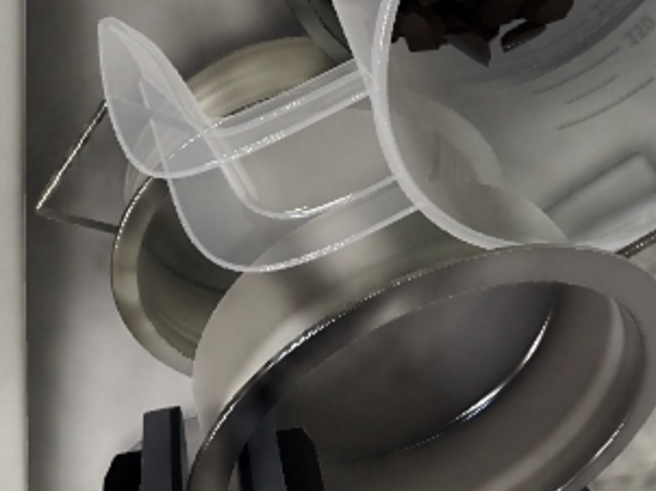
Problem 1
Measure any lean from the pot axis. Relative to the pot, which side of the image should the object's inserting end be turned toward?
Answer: Right
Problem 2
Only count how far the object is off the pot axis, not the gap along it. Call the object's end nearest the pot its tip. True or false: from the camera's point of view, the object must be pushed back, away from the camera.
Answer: True
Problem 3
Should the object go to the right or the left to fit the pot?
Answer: It should go to the left.
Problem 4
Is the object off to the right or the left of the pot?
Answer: It's off to the right.
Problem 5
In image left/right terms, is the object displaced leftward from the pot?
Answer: No
